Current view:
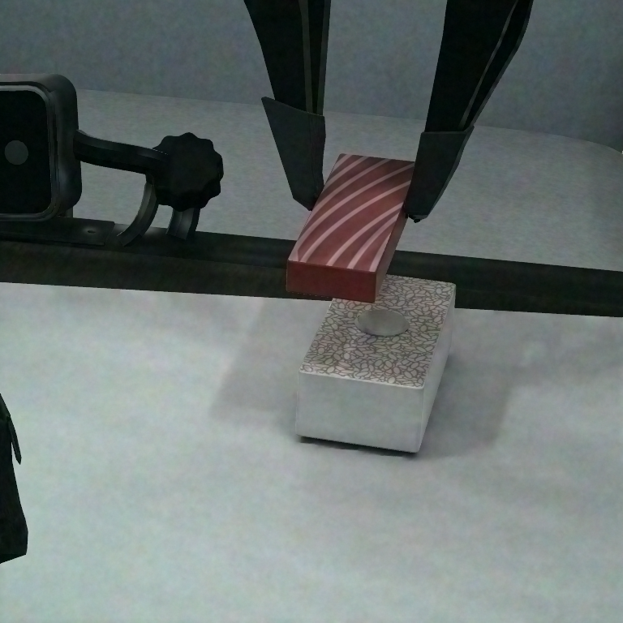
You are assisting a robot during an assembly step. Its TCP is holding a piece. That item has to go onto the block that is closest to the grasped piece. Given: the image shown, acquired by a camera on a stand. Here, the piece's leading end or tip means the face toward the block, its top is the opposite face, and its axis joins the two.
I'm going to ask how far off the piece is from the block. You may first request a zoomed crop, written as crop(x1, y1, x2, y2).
crop(210, 140, 450, 380)
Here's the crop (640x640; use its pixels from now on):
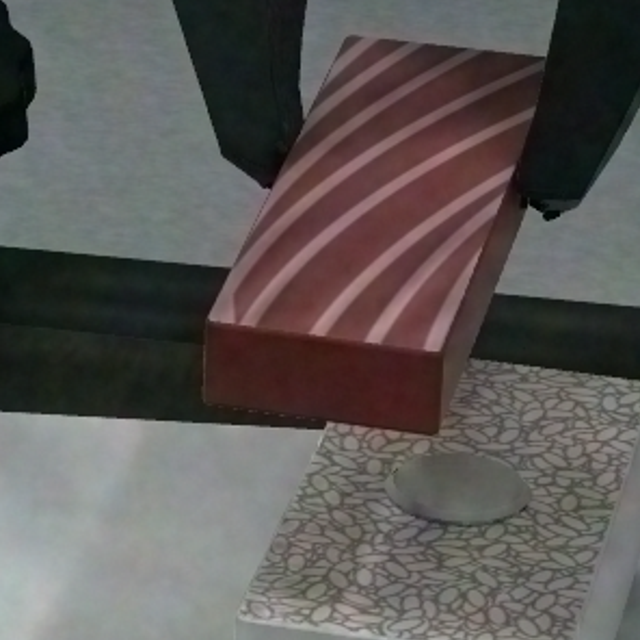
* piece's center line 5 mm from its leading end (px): [388, 224]
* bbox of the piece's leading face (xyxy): [199, 111, 557, 439]
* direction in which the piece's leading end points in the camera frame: [-0.04, 0.89, 0.46]
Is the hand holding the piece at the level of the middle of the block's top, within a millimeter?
no
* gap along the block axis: 25.9 mm
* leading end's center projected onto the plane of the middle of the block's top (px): [372, 485]
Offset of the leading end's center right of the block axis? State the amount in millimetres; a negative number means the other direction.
-9.4
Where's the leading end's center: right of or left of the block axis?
left
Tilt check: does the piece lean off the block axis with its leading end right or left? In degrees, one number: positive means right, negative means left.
1
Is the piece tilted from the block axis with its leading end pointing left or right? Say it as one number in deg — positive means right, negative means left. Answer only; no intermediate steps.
1
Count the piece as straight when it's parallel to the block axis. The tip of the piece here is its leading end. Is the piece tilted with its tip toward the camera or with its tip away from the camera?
It's tilted 2° with its tip away from the camera.
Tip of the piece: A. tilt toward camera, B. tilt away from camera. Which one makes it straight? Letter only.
A
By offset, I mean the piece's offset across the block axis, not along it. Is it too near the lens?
Yes
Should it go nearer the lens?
No
